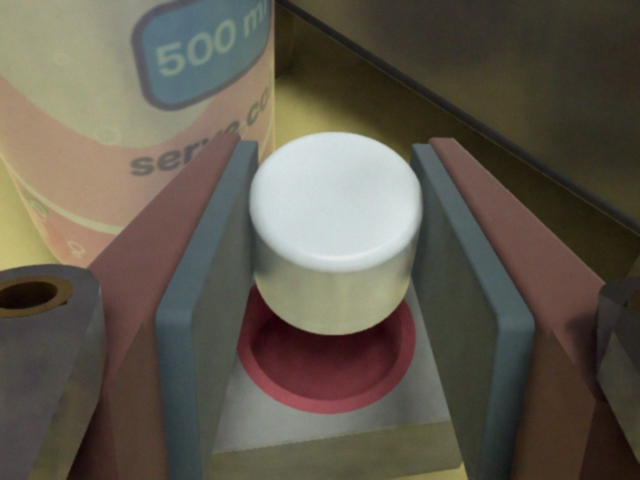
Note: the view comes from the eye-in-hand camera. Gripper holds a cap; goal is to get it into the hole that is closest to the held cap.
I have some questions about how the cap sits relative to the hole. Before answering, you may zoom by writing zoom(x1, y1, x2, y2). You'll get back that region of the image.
zoom(160, 100, 540, 480)
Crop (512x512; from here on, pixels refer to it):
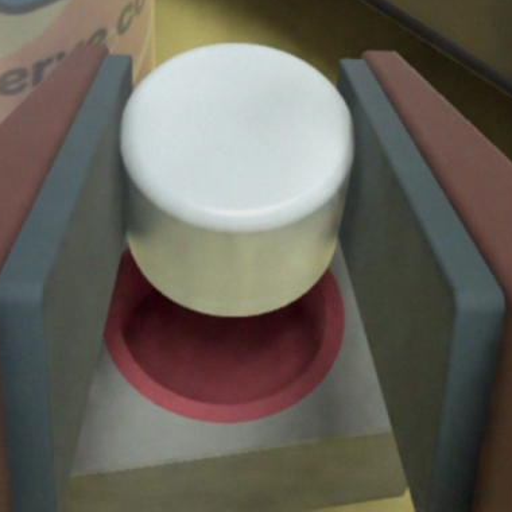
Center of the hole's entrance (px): (222, 307)
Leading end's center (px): (232, 223)
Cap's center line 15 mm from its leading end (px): (235, 151)
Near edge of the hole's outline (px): (215, 404)
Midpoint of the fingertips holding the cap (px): (233, 133)
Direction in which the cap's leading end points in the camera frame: [-0.01, 0.57, 0.82]
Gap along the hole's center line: 23.3 mm
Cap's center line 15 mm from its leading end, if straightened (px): (238, 143)
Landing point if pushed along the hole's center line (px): (224, 318)

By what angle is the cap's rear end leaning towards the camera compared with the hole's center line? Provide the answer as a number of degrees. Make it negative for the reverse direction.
4

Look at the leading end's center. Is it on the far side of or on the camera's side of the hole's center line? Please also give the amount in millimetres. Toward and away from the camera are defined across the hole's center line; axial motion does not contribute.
1.7 mm to the camera's side

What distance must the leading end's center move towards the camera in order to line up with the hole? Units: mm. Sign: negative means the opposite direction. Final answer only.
-1.7
